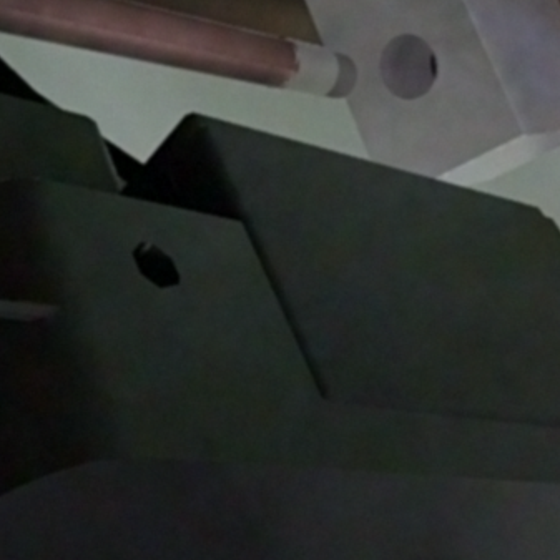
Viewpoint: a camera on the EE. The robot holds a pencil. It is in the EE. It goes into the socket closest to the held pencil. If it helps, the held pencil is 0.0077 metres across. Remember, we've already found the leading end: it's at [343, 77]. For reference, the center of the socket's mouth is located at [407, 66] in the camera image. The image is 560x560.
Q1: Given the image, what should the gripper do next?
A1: Tilt the pencil's back end 10° toward the bottom of the picture and 8° nearer to the camera, pivoting on its leading end. Shift the pencil 0.51 cm further from the camera. Then push it straight in.
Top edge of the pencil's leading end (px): [343, 54]
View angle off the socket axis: 28°
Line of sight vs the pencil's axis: 39°
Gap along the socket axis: 3.16 cm
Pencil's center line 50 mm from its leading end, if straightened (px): [143, 92]
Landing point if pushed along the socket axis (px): [434, 70]
